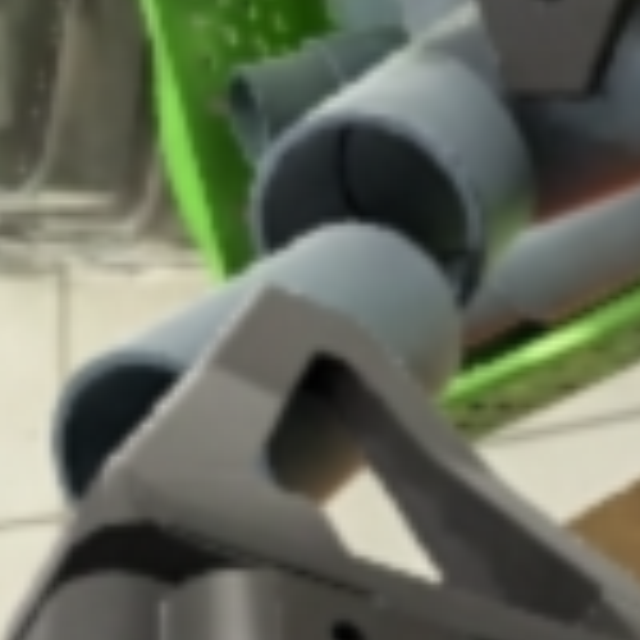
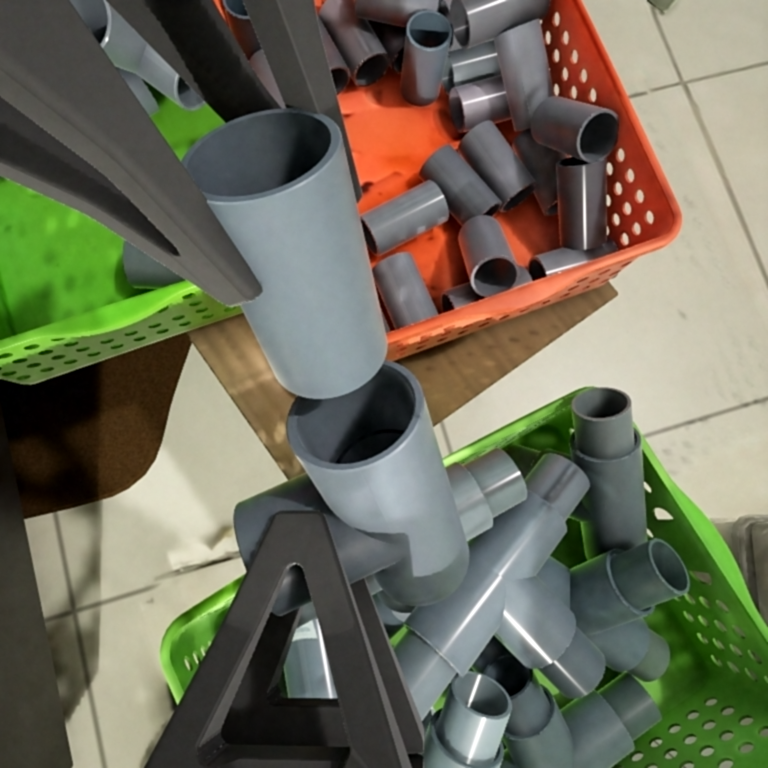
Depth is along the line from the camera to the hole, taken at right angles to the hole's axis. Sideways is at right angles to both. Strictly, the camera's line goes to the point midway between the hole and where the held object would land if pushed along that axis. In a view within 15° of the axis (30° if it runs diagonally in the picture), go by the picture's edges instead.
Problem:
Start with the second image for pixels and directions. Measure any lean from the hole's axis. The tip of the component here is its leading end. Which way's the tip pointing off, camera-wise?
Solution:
Away from the camera.

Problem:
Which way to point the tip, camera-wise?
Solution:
Toward the camera.

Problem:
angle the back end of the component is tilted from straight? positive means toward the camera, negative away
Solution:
+6°

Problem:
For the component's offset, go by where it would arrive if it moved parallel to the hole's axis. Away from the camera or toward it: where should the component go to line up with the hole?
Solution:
Toward it

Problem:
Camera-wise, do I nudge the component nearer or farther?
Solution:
nearer

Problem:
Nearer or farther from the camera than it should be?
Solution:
farther

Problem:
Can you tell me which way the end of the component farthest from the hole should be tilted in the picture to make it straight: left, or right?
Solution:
Left

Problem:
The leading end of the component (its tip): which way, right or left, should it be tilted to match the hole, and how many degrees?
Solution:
Right, 3°
